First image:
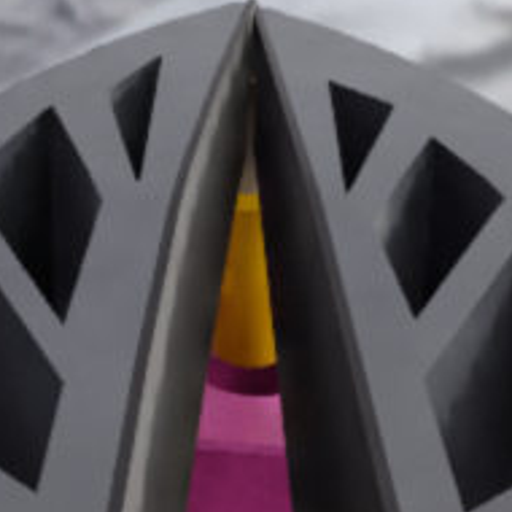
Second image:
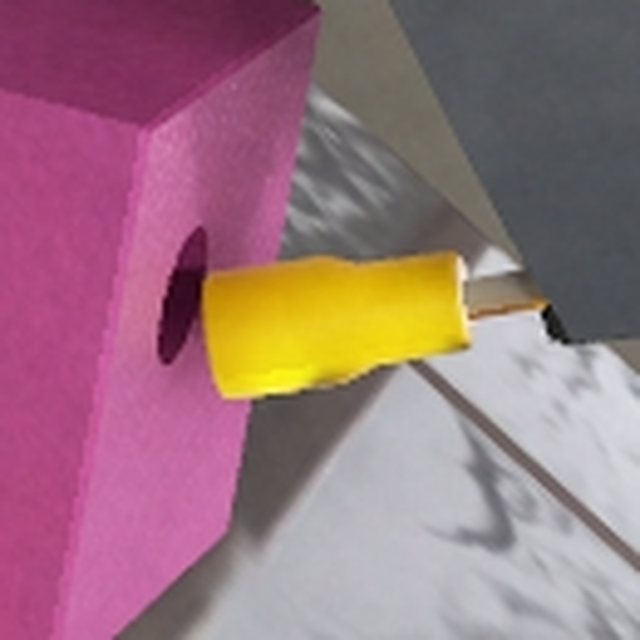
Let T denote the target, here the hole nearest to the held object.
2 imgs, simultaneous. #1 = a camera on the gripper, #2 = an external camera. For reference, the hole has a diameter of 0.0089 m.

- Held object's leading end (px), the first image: (251, 337)
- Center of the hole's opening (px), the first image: (243, 375)
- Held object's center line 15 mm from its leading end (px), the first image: (248, 194)
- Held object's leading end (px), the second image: (216, 336)
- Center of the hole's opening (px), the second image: (183, 296)
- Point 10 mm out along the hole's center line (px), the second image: (334, 336)
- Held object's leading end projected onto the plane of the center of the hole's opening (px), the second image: (175, 325)
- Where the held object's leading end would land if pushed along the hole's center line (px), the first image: (248, 368)
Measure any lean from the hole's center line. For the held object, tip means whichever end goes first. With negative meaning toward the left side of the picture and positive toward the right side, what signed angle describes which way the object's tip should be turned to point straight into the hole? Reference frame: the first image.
-7°
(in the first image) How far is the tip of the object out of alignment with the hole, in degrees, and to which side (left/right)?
7 degrees, right
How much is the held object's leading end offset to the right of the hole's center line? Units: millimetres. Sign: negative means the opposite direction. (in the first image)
0.3
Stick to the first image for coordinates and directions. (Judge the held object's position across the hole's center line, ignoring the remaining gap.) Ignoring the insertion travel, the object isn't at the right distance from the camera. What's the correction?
Bring it closer to the camera.
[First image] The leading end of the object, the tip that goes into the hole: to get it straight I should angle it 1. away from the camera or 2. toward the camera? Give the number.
2
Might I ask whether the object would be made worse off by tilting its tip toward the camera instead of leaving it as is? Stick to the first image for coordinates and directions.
No
